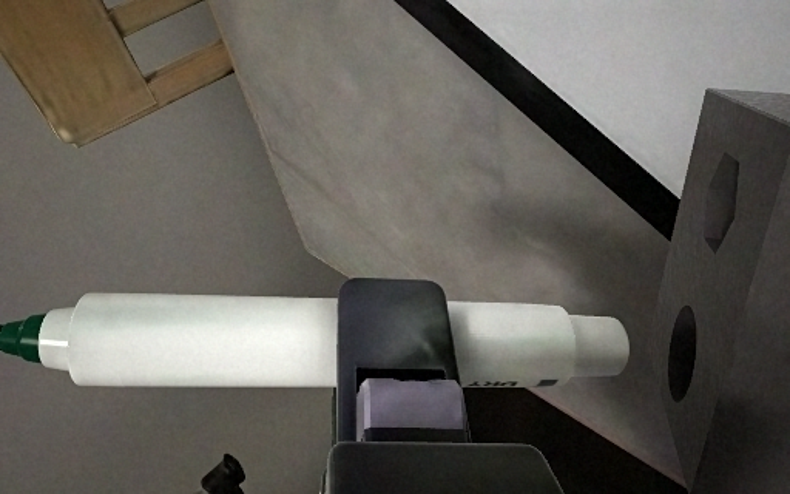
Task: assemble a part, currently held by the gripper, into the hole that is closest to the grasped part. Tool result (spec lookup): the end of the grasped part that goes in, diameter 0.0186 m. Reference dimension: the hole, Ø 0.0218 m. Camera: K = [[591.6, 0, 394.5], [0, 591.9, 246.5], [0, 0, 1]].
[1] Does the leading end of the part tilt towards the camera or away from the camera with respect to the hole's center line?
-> away
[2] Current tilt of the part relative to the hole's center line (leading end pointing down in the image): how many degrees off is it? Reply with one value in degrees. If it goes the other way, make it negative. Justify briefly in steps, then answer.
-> Leading end at (615, 346)
50 mm back along its center line: (401, 343)
If it were straight, that would be at (404, 312)
The difference has a component of 29.3 px down in the image
At about 4.34 px/mm, that's 29.3 / 4.34 = 6.8 mm
Its back end leans asin(6.8 / 50) = 8° that way, so its leading end points up in the image
Final answer: -8
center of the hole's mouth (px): (681, 353)
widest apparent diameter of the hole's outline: 98 px
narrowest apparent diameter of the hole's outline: 27 px
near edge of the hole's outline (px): (695, 355)
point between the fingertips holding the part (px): (390, 317)
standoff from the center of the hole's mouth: 14.1 mm
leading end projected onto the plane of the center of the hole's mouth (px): (681, 356)
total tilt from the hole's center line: 22 degrees
